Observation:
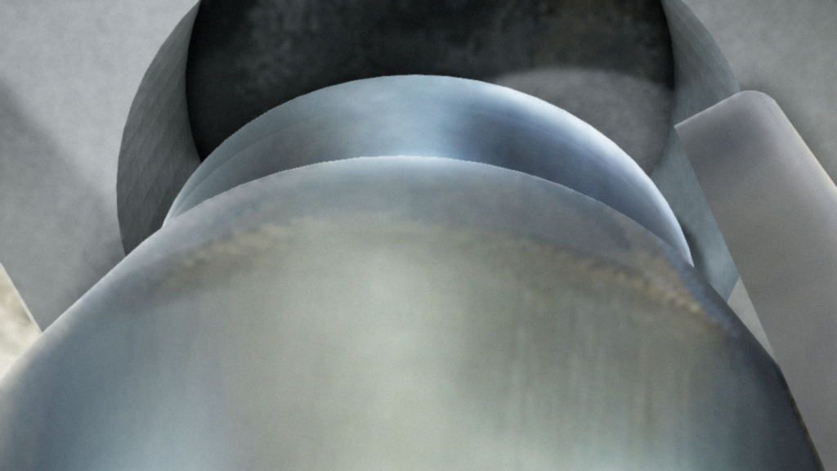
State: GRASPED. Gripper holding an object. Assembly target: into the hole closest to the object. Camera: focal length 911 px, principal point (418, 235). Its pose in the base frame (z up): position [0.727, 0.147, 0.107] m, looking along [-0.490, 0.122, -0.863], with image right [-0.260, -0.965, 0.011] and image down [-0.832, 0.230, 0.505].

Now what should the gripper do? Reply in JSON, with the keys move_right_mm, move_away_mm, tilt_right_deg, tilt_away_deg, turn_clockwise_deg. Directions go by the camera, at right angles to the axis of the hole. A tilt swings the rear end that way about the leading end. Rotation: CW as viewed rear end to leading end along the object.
{"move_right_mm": 1.8, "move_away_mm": -8.2, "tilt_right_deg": 3, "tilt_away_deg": 1, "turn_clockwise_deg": 0}

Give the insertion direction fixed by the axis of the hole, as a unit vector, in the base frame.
[0.00, 0.00, -1.00]

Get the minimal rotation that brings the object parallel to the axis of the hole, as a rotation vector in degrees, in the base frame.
[3, -2, 0]

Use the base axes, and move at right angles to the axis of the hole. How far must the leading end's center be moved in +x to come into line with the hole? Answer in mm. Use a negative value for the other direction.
7.6

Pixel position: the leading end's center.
(420, 332)

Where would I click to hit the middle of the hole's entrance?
(437, 234)

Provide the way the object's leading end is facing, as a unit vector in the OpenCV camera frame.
[0.05, -0.49, 0.87]

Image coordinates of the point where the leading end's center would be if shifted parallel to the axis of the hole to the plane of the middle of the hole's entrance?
(420, 314)

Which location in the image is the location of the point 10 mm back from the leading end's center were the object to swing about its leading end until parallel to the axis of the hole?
(422, 409)

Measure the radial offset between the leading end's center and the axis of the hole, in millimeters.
8.3
